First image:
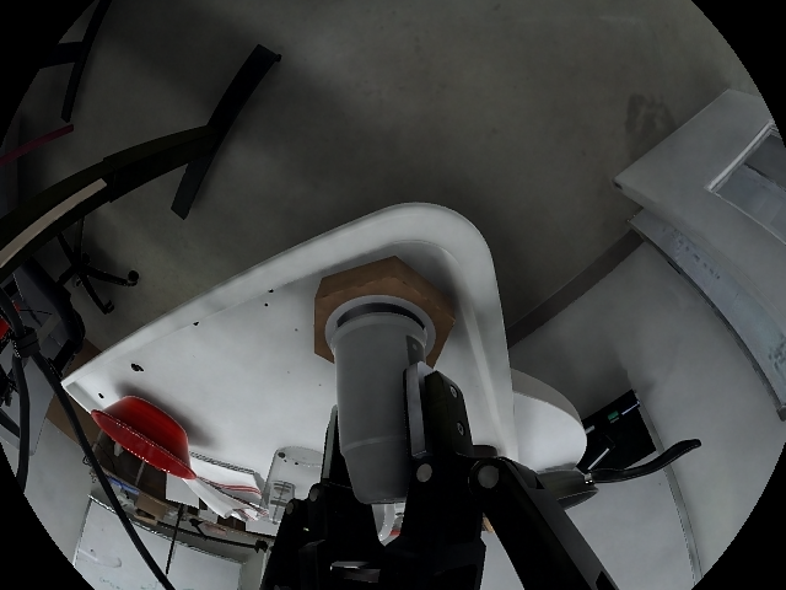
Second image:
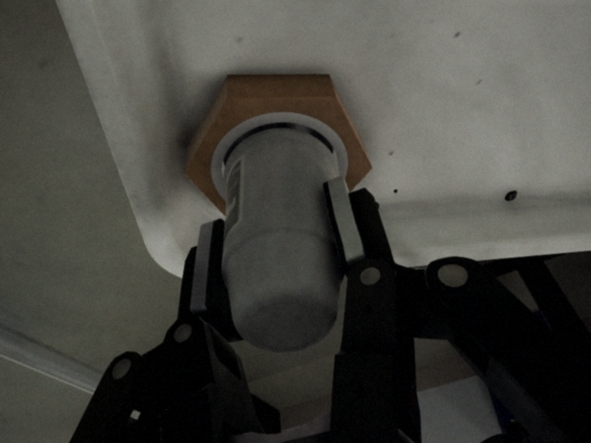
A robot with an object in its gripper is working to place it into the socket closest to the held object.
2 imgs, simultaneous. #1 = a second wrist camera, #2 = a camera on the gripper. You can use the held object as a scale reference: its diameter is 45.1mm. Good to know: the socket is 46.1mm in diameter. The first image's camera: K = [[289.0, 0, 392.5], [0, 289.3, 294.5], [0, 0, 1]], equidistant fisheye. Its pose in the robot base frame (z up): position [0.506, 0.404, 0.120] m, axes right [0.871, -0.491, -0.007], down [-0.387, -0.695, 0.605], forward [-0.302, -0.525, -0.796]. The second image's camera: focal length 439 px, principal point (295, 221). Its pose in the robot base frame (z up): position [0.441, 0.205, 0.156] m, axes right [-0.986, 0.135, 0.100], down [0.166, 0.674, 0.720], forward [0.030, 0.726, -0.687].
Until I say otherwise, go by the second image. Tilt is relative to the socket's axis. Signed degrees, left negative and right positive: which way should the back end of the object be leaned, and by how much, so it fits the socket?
+3°

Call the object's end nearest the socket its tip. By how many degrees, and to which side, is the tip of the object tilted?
3° to the right

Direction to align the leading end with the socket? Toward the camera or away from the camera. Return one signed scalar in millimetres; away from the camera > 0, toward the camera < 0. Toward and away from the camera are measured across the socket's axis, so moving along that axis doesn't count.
-1

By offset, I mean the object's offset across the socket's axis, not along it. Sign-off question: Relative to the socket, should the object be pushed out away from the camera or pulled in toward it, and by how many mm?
In toward the camera, 1 mm

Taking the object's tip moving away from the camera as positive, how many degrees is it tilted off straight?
9°
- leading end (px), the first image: (378, 343)
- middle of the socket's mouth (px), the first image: (380, 339)
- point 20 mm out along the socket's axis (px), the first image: (378, 371)
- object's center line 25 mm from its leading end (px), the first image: (382, 389)
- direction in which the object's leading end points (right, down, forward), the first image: [-0.11, -0.69, 0.72]
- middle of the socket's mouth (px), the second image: (280, 171)
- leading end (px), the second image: (281, 179)
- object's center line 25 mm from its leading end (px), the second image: (282, 217)
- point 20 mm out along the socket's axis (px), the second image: (284, 206)
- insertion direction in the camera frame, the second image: [-0.10, -0.72, 0.69]
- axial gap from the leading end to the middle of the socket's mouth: 4 mm
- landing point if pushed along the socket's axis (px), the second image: (280, 173)
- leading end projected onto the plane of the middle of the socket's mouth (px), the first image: (378, 337)

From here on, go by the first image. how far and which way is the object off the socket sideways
1 mm left

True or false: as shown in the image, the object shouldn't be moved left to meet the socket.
True

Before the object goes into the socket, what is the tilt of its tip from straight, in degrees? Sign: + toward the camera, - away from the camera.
+6°

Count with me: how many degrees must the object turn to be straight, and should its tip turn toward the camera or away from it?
6 degrees, away from the camera.
